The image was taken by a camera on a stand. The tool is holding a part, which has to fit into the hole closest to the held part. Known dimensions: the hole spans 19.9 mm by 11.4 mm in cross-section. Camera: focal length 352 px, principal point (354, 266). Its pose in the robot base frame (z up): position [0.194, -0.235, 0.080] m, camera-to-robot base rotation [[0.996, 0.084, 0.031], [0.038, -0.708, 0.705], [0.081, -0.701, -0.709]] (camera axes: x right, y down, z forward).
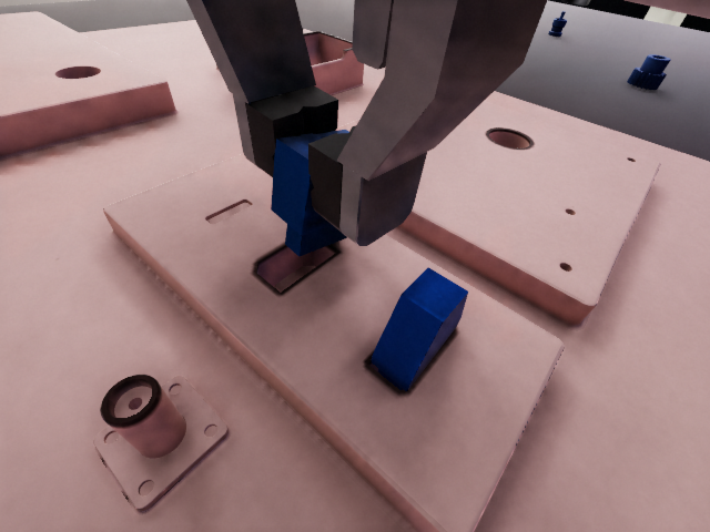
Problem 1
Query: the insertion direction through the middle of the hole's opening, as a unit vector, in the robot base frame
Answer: [0.00, 0.00, -1.00]

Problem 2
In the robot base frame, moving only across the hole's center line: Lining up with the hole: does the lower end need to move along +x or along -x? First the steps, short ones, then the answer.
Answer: Move right ≈ -5.1 mm, along [0.99, 0.15, 0.00]
Move farther from the camera ≈ -4.2 mm, along [-0.15, 0.99, 0.00]
x: -5.1 × 0.99 + -4.2 × -0.15 = -4.4 mm
Answer: -x

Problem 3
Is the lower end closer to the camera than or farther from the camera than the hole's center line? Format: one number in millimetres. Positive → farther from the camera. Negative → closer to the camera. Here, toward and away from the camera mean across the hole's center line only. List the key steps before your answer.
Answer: Lower end at (314, 238), hole at (295, 259)
Gap along the axis ≈ 3.2 mm
Pushed straight in, it lands at (314, 247)
Its miss has a component of 10.9 px farther from the camera
Scale that way ≈ 2.6 px/mm
Offset = 10.9 / 2.6 = 4.2 mm
Answer: 4.2

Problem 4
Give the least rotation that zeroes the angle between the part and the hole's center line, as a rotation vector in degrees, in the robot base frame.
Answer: [7, -8, 0]

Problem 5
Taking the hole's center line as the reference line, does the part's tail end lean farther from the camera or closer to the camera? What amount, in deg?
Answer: Farther, 5°

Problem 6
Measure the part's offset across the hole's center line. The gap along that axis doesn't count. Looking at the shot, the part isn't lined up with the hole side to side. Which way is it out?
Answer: Right

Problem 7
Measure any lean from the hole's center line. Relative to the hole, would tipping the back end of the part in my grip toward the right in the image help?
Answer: No

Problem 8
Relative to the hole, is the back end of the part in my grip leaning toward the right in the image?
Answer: Yes

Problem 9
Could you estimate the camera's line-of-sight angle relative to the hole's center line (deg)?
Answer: 46°

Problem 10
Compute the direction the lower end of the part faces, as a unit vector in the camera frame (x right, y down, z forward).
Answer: [-0.22, 0.76, 0.61]

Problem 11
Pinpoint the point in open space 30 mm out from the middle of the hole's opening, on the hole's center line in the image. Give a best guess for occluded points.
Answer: (289, 151)

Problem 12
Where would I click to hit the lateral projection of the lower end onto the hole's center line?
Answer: (294, 250)
